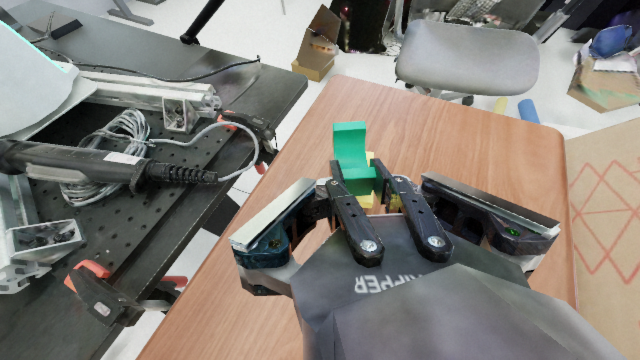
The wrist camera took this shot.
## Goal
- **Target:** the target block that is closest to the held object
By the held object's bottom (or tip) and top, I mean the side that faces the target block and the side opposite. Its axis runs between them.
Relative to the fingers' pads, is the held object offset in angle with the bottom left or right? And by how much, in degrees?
1.6° right

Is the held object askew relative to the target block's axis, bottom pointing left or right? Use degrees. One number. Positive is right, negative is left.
0.5

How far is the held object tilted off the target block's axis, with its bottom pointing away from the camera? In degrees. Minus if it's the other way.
-2.2

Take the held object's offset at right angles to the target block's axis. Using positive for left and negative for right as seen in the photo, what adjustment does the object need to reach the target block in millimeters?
-10 mm

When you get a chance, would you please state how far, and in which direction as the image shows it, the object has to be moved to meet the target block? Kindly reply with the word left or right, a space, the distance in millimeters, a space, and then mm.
right 10 mm

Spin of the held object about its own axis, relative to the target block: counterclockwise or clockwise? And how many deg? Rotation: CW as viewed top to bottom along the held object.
9.8° counterclockwise

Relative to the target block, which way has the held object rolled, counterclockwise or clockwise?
counterclockwise

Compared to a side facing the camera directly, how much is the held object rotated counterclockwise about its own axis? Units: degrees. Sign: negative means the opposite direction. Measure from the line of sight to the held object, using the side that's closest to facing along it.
13.4

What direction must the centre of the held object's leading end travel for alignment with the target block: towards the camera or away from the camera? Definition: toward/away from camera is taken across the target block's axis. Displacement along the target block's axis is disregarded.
away

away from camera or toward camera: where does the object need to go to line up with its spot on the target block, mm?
away from camera, 5 mm

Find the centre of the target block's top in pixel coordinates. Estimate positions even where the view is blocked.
(359, 174)

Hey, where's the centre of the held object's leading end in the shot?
(350, 168)

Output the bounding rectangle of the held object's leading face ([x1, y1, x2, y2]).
[332, 142, 371, 197]

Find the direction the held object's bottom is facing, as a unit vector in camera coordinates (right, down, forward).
[0.05, 0.52, 0.86]

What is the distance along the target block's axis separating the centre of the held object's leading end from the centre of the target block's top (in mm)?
17

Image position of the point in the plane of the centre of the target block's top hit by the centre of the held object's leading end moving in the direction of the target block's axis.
(348, 177)

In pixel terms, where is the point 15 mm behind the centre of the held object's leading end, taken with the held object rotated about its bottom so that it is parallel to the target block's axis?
(351, 158)
